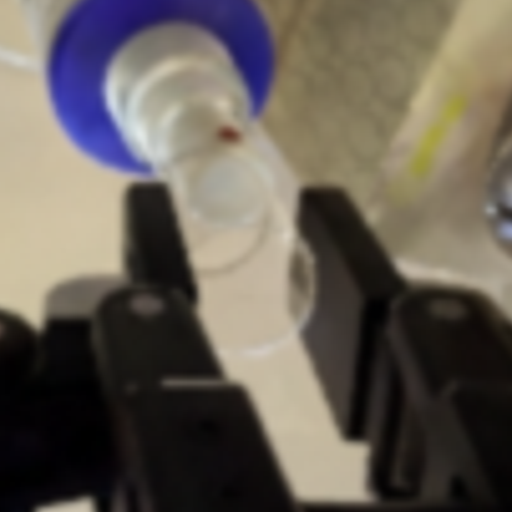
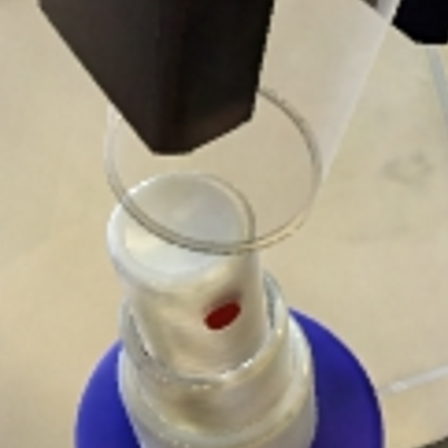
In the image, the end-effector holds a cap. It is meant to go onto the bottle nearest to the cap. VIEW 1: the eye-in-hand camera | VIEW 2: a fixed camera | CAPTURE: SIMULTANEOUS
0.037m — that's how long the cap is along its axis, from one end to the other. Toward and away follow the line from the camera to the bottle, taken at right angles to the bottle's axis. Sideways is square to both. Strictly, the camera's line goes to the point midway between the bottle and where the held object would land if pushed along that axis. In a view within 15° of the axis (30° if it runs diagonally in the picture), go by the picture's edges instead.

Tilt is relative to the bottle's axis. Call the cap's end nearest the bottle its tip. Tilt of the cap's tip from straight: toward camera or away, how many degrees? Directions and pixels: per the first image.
Away, 14°
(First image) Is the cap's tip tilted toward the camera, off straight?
No.
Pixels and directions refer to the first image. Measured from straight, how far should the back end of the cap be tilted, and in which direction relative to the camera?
14°, away from the camera
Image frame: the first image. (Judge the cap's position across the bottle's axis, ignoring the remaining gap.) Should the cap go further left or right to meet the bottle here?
right
